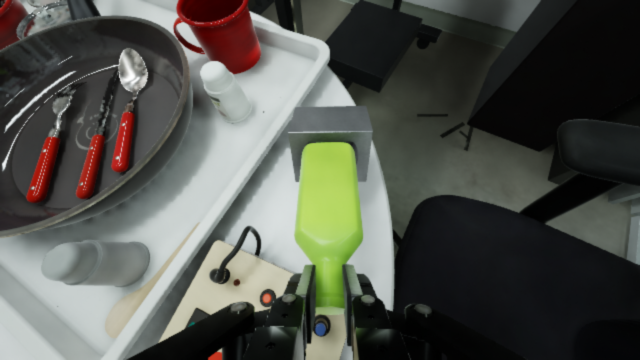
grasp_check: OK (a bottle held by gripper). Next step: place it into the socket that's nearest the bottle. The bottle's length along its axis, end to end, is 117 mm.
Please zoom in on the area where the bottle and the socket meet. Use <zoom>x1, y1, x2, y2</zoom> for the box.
<zoom>230, 80, 510, 360</zoom>
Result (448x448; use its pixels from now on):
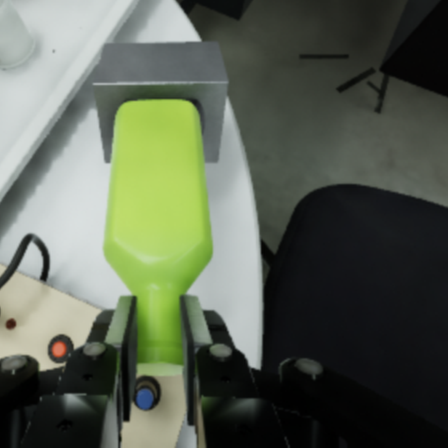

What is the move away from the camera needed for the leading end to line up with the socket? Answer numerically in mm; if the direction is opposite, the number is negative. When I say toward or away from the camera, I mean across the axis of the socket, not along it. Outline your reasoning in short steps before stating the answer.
Leading end at (157, 120), socket at (160, 123)
Gap along the axis ≈ 4.1 mm
Pushed straight in, it lands at (157, 116)
Its miss has a component of 7.6 px towards the camera
Scale that way ≈ 1.5 px/mm
Offset = 7.6 / 1.5 = 5.1 mm
Answer: +5.1

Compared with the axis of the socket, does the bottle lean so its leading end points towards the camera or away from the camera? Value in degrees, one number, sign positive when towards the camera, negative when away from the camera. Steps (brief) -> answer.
If it were straight, the bottle would be seen about 35° from end-on
It's seen about 43° from end-on
Its rear end leans 43 - 35 = 8° away from the camera, so its leading end points towards the camera
Answer: +8

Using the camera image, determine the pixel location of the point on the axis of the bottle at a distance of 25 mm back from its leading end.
(157, 155)

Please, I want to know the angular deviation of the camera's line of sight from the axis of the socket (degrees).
36

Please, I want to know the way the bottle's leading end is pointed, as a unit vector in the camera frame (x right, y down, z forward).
[0.02, -0.76, 0.65]

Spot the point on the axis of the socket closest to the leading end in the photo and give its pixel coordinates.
(160, 128)
